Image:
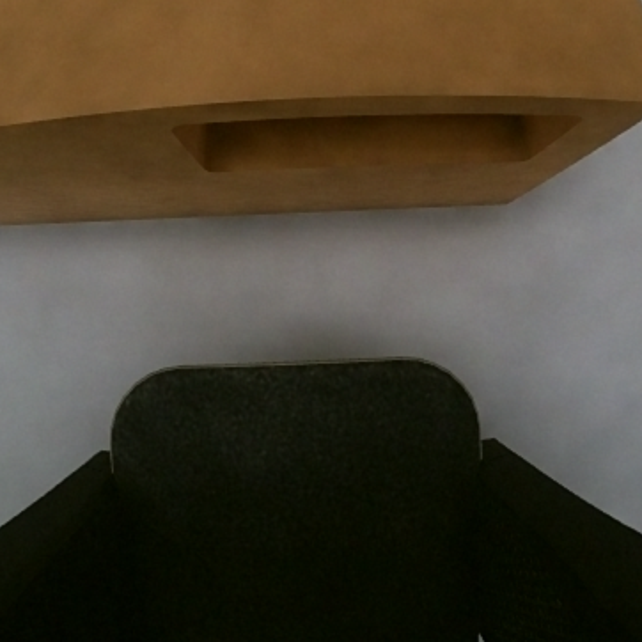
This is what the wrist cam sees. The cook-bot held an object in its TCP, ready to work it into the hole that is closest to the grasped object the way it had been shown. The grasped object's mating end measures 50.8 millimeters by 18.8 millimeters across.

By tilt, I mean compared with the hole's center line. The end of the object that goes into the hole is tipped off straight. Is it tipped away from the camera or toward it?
away
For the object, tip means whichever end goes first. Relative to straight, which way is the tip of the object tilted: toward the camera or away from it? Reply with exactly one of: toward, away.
away
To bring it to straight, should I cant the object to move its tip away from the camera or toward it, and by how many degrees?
Tip toward the camera, 4°
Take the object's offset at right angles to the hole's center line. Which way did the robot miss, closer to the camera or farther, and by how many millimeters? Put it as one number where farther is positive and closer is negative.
+8.8 mm
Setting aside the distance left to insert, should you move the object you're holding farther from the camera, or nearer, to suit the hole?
Nearer
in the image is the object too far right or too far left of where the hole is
too far left
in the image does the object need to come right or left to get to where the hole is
right
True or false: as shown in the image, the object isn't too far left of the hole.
False
